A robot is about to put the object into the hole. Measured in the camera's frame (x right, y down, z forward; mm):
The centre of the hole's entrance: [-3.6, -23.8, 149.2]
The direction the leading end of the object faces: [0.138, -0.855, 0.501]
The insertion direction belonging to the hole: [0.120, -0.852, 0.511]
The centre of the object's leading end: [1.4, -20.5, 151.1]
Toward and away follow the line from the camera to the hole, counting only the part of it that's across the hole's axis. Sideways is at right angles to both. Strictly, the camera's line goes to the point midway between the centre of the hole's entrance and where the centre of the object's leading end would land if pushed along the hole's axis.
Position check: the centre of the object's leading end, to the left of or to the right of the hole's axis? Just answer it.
Right
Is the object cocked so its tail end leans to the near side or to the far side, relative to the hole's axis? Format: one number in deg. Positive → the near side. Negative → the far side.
-1
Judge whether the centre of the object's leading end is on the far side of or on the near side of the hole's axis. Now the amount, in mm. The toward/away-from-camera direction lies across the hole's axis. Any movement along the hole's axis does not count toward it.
Far side, 2.7 mm
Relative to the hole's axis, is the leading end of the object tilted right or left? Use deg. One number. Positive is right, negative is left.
1
